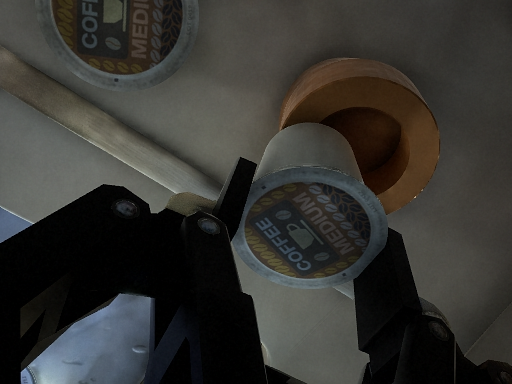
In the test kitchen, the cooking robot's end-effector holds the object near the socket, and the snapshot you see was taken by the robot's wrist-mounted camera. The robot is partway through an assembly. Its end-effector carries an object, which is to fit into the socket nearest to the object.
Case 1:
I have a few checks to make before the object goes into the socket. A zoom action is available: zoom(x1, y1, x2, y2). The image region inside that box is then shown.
zoom(150, 10, 440, 300)
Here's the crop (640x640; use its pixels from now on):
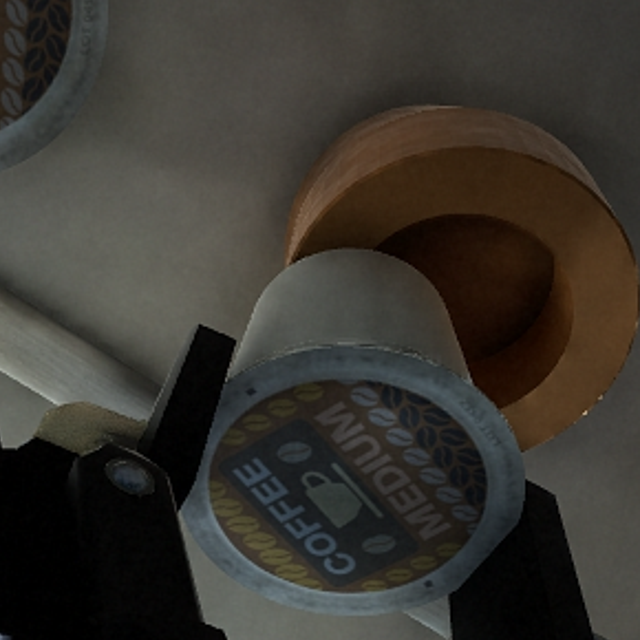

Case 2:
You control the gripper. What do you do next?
Swing the object's back end 3.6° toward the camera, pivoting on its leading end. Move the object 19.2 mm right and 0.8 mm toward the camera. Then guide it straight in.

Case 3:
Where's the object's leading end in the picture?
(349, 336)

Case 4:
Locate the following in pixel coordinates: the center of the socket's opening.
(455, 322)

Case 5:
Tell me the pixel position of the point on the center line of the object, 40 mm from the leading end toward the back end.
(346, 473)

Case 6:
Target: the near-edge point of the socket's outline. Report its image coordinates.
(451, 213)

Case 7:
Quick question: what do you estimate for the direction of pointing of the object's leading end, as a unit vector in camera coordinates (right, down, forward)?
[0.11, -0.57, 0.82]

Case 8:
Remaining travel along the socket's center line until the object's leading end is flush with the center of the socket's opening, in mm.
1.3 mm

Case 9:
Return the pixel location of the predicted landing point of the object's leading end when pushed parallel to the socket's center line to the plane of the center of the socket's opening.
(349, 333)

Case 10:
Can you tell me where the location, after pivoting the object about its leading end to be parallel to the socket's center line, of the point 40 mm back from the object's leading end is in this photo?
(343, 460)
